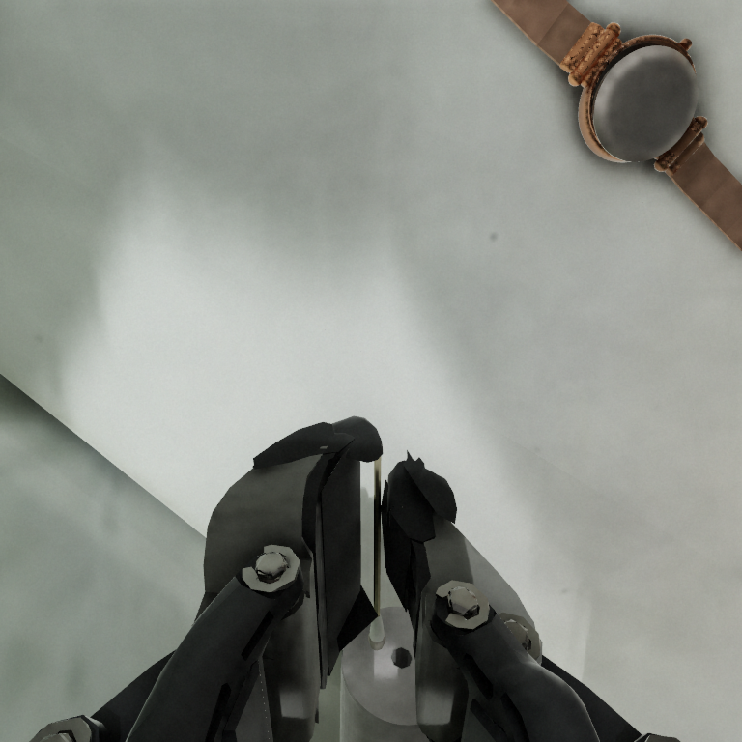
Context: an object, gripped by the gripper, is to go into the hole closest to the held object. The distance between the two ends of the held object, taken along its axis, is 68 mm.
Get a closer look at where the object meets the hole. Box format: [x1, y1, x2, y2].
[300, 570, 430, 700]
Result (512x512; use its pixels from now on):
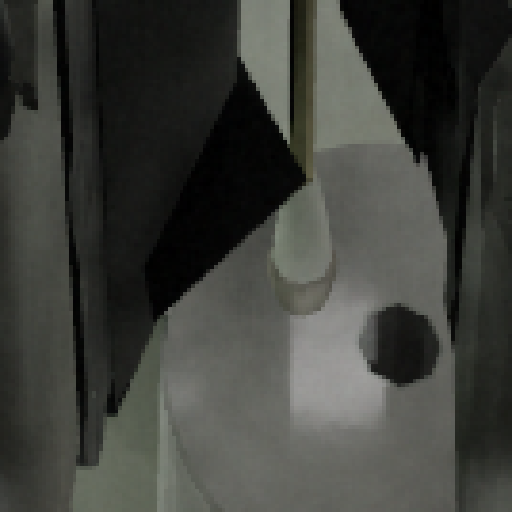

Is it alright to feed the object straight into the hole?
Not yet. Tilt the object's tail end 3 degrees right and 5 degrees toward the camera, pivoting on its leading end. Shift the object 8.2 mm right and 1.4 mm away from the camera. Then slide it straight in.

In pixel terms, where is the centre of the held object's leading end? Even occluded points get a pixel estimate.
(301, 304)

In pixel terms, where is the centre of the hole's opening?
(399, 344)

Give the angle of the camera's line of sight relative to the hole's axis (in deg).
36

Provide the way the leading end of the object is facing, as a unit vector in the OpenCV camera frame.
[0.00, 0.97, 0.24]

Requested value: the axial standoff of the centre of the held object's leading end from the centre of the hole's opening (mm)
4.9

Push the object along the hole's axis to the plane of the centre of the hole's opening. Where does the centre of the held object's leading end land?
(299, 347)
